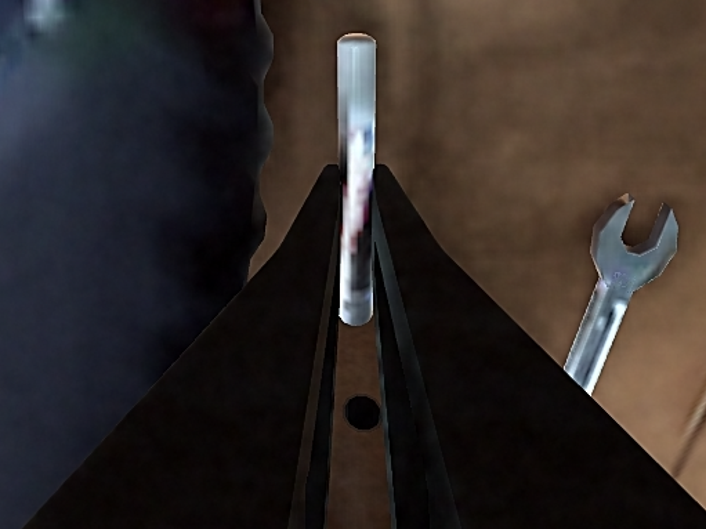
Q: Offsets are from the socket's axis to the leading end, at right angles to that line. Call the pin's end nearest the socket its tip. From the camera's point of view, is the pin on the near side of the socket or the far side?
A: The far side.
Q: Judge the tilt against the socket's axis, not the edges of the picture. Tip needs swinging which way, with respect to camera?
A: Toward the camera.
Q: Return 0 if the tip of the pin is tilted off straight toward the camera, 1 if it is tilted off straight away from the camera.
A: 1
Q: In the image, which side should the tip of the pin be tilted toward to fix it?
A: Left
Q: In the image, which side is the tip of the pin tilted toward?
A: Right
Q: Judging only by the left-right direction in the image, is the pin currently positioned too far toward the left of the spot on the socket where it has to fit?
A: Yes
